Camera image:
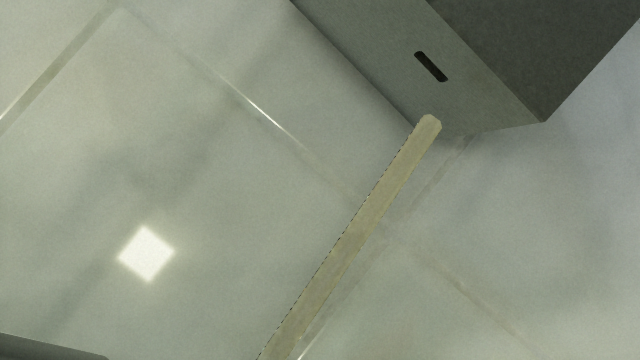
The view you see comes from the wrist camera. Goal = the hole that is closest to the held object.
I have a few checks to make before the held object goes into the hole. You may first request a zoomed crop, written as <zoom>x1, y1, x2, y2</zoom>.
<zoom>320, 0, 560, 240</zoom>
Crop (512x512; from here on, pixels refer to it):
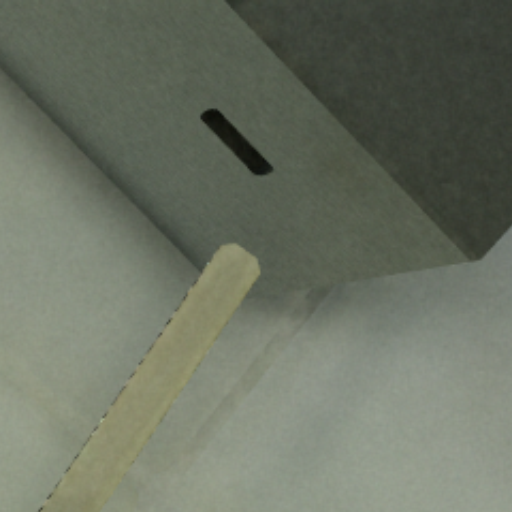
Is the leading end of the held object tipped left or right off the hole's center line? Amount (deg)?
8° left
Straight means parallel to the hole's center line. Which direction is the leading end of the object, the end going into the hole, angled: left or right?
left
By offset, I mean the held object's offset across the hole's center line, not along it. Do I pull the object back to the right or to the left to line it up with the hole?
left
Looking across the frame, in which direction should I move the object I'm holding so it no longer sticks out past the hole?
To the left.
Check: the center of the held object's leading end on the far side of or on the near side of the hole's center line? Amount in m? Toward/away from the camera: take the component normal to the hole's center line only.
0.0009 m to the near side
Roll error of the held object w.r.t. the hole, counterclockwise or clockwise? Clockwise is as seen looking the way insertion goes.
counterclockwise
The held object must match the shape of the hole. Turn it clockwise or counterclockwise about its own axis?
clockwise
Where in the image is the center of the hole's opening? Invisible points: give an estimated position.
(236, 142)
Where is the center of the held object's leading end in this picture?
(245, 252)
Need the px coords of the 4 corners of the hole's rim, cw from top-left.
(197, 115), (214, 105), (276, 170), (257, 178)
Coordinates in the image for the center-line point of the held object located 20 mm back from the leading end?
(147, 394)
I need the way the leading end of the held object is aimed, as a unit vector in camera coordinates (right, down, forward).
[0.57, -0.81, 0.14]
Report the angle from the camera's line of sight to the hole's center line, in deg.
70
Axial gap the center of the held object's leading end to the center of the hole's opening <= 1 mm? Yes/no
no
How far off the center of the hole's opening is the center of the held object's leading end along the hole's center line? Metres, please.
0.0091 m
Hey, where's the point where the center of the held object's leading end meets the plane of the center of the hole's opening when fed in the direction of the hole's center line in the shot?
(297, 196)
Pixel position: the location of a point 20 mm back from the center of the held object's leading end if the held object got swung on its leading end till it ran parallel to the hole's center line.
(127, 378)
